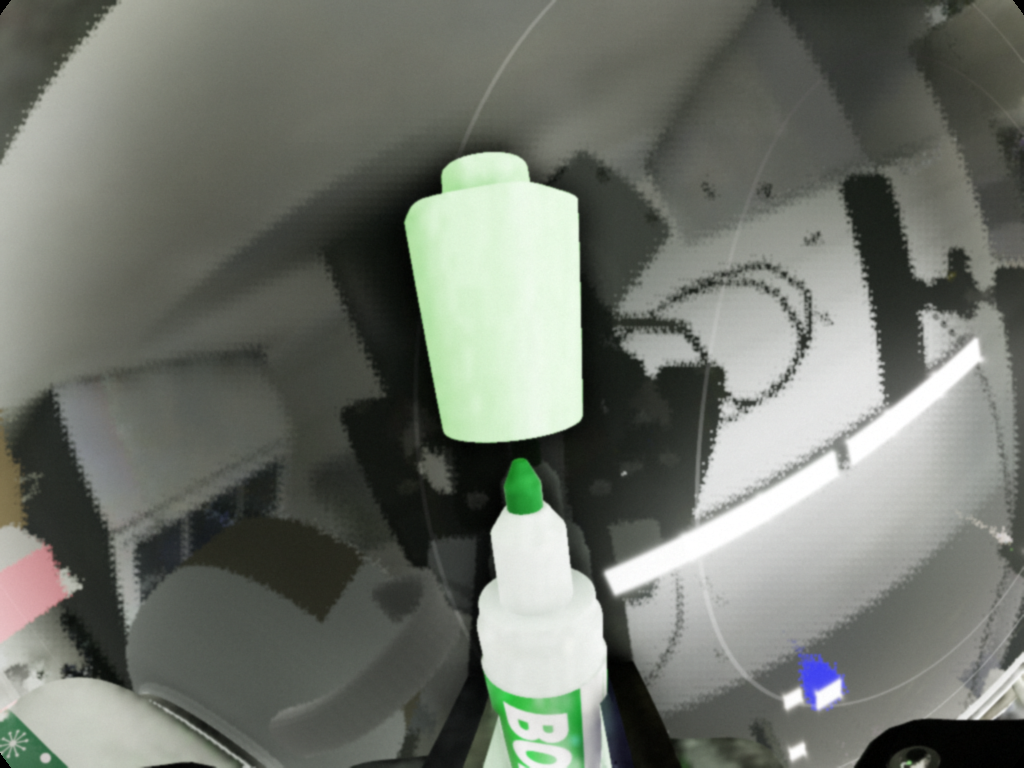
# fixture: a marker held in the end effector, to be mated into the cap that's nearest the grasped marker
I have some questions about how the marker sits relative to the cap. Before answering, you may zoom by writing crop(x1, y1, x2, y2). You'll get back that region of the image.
crop(380, 390, 690, 700)
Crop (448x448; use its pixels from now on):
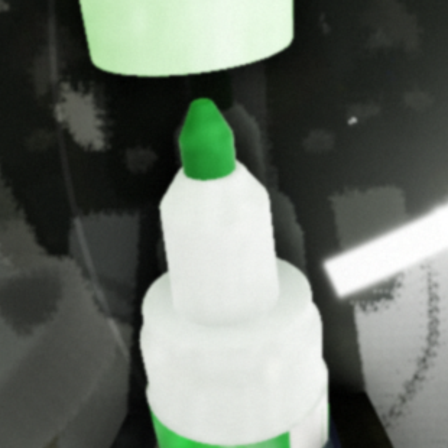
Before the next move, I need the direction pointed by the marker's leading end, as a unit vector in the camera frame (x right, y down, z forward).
[-0.12, -0.98, -0.14]
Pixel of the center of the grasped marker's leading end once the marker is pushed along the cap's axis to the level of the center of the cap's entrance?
(194, 41)
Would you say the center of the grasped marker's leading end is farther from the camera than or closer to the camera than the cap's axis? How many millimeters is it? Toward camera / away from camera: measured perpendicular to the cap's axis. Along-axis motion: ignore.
1.6 mm farther
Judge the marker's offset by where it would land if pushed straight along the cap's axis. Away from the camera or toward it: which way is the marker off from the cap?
away
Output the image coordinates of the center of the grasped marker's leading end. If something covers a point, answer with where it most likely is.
(201, 101)
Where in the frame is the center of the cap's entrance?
(191, 46)
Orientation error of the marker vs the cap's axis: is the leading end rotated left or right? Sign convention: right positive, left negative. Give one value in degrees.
-1
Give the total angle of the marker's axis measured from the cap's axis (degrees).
1
